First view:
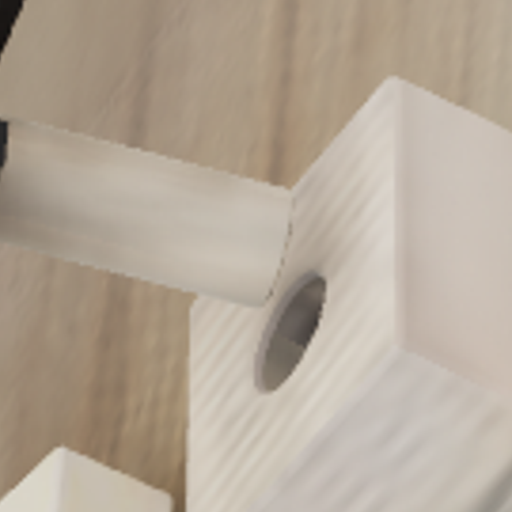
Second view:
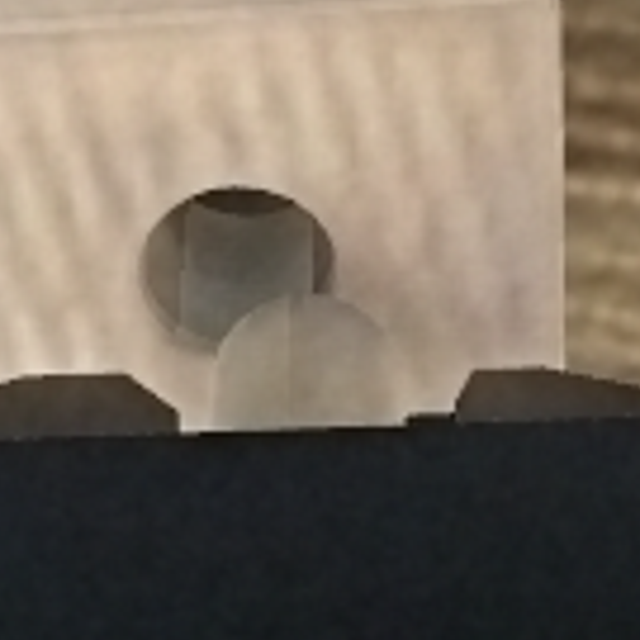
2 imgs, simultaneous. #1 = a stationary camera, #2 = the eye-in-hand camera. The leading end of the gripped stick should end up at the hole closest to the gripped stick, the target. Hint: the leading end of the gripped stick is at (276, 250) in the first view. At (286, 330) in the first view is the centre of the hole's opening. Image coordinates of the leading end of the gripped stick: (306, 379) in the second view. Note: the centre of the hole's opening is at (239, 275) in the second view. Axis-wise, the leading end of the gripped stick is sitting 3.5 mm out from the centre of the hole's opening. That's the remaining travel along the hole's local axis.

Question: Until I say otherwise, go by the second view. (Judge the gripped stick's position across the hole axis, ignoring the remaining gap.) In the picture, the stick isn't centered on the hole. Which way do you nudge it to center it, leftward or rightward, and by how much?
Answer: Leftward, 3.6 mm
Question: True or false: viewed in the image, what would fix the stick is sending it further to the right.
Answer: False
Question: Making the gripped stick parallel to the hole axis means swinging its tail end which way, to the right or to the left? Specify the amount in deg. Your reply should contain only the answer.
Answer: 0°
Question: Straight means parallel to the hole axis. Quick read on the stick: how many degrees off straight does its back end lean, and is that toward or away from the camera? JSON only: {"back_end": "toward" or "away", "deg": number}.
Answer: {"back_end": "toward", "deg": 15}
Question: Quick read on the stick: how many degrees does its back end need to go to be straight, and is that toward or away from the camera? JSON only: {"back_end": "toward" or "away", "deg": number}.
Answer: {"back_end": "away", "deg": 15}
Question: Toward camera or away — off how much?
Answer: 3.6 mm away from the camera.
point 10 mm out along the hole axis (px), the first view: (172, 277)
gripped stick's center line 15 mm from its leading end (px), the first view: (82, 199)
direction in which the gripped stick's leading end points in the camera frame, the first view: [0.95, 0.24, 0.20]
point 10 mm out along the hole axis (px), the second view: (231, 394)
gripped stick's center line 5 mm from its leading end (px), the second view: (306, 416)
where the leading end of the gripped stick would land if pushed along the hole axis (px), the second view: (308, 338)
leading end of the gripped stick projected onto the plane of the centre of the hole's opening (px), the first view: (315, 268)
